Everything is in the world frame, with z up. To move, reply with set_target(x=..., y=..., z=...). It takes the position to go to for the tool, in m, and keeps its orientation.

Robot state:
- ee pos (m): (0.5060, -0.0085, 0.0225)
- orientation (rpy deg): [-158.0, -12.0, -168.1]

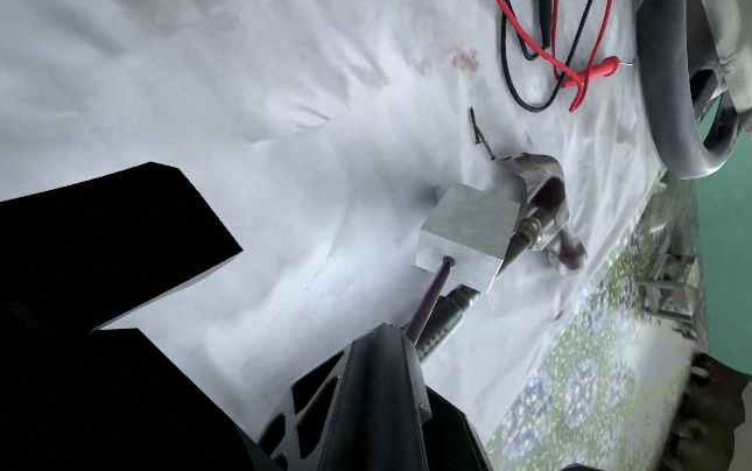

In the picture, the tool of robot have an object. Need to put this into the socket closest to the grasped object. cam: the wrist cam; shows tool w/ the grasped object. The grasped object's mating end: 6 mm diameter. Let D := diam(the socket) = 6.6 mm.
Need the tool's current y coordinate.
-0.0085
